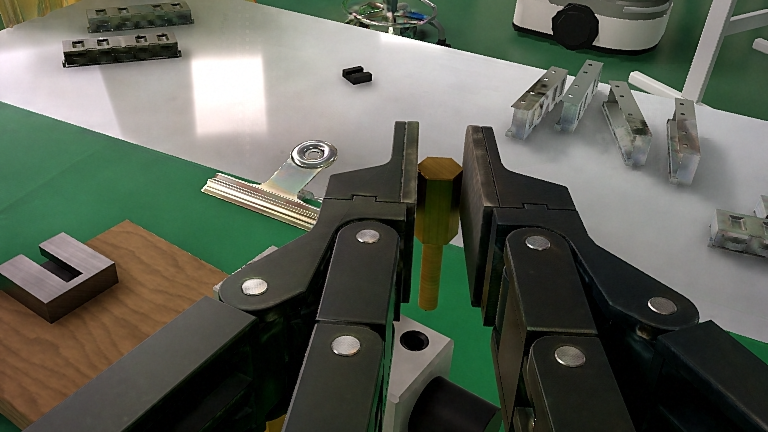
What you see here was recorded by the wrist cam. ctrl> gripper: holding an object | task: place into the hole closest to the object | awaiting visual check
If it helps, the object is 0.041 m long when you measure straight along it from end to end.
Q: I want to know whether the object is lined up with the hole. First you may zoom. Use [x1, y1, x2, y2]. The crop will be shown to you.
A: [290, 180, 510, 400]
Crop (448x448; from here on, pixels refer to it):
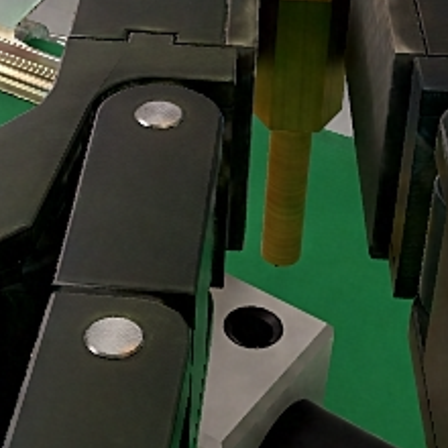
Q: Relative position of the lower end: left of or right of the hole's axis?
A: right
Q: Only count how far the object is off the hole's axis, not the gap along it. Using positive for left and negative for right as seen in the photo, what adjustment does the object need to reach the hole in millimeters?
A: +2.5 mm
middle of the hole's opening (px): (253, 327)
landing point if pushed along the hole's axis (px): (270, 342)
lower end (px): (280, 257)
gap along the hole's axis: 14.8 mm
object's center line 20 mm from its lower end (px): (291, 128)
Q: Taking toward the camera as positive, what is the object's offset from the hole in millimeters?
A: 2.5 mm
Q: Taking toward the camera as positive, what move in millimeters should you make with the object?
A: -2.5 mm
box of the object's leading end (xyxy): [260, 245, 300, 271]
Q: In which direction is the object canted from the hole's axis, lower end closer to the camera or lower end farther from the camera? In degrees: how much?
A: 1 degree closer
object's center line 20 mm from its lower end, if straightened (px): (295, 130)
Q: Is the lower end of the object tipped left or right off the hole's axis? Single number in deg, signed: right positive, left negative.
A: 1
